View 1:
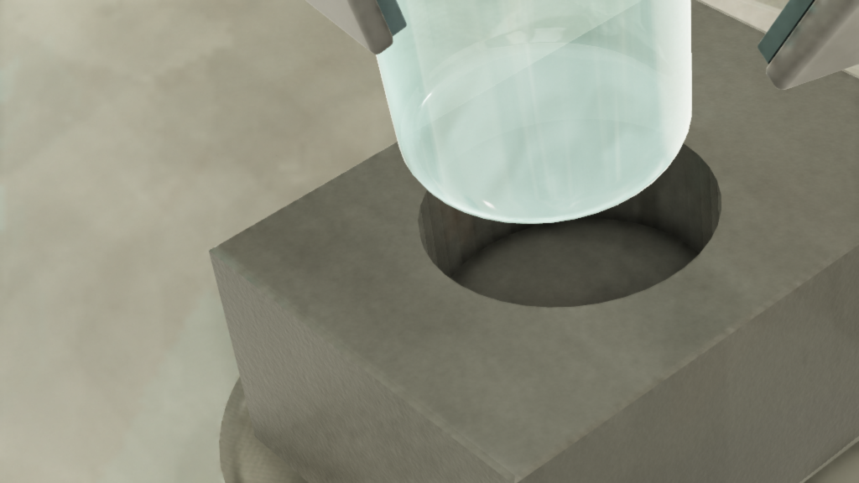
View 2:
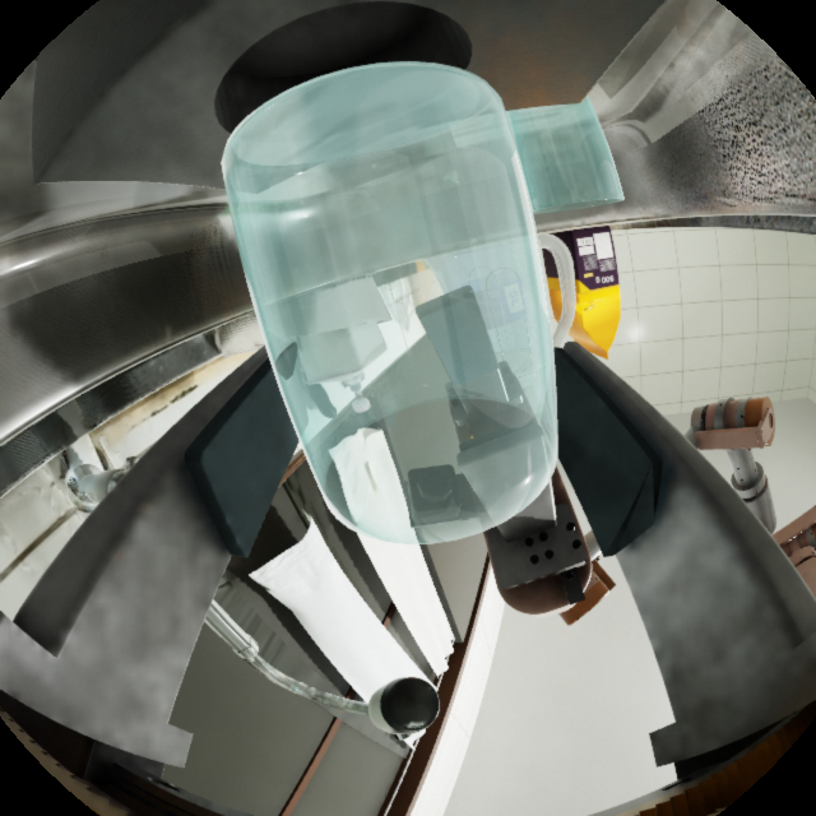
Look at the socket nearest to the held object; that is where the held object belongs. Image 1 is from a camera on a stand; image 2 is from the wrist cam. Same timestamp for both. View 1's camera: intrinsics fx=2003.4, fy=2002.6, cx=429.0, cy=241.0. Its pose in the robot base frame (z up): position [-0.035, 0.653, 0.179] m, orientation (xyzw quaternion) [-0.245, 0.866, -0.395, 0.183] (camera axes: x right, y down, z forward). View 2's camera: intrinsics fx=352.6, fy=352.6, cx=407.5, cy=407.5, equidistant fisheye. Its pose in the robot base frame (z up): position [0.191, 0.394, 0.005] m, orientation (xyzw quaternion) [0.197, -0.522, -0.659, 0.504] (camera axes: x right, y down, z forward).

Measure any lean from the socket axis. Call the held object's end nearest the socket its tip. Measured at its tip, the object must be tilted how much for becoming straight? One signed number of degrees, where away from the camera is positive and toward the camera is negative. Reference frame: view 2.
+4°
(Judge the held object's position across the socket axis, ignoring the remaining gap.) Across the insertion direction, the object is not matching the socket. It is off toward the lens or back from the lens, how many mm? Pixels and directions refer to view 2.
Toward the lens, 6.1 mm.
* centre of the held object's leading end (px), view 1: [544, 129]
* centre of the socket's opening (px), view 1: [568, 207]
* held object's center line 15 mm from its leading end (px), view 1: [536, 62]
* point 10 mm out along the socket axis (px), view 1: [563, 162]
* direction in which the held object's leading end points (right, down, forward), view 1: [0.13, 0.72, 0.68]
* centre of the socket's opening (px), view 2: [345, 85]
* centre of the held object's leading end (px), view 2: [359, 123]
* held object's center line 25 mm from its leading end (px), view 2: [389, 246]
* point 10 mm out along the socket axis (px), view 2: [357, 121]
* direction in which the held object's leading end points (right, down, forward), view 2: [-0.22, -0.87, -0.44]
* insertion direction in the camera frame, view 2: [-0.27, -0.89, -0.38]
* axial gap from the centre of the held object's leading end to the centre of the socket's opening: 0.0134 m
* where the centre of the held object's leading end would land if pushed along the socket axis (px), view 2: [342, 71]
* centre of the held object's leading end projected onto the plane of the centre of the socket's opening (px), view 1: [551, 190]
